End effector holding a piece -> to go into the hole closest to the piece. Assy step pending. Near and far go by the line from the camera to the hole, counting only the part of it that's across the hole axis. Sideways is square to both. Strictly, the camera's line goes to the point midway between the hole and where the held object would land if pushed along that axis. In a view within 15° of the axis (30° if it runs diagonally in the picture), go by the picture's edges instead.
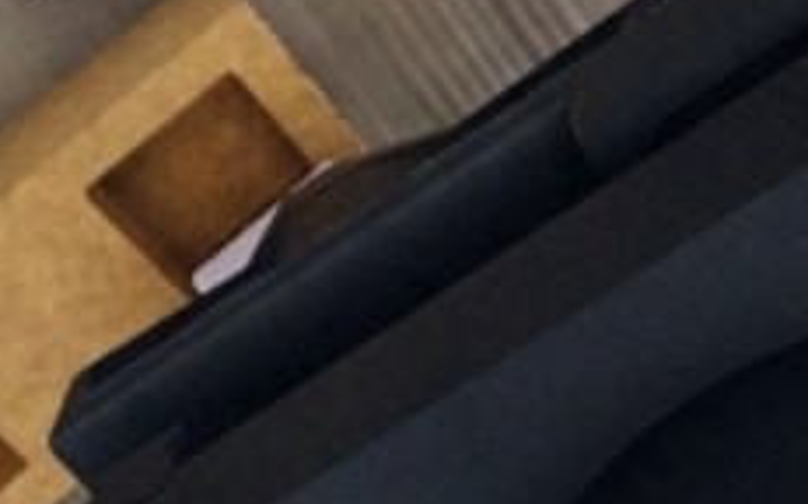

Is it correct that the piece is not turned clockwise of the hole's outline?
No
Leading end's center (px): (311,285)
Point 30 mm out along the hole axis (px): (254,266)
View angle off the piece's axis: 25°
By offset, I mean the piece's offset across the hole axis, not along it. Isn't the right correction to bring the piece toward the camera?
Yes
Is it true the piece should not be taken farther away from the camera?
Yes
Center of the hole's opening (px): (215,193)
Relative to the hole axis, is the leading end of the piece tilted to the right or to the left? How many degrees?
13° left
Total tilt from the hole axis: 15°
